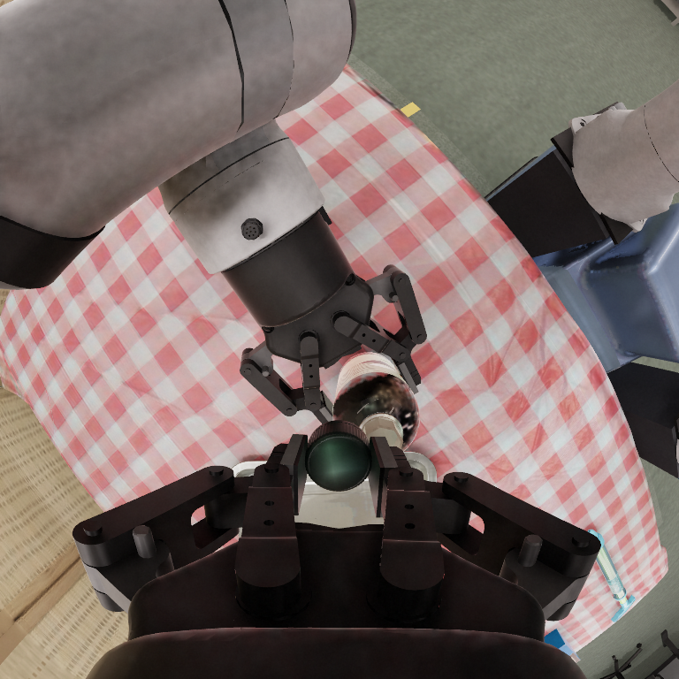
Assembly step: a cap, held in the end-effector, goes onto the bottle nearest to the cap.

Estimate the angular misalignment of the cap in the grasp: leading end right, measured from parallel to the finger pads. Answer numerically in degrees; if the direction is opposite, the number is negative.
0
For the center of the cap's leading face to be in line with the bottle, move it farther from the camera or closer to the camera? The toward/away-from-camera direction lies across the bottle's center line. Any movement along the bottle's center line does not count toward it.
farther
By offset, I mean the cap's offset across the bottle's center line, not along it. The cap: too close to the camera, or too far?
Too close
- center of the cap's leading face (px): [338, 448]
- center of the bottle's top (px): [382, 444]
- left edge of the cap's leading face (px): [307, 451]
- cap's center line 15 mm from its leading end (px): [338, 462]
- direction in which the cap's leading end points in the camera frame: [0.00, -0.08, 1.00]
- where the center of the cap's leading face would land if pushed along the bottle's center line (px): [340, 425]
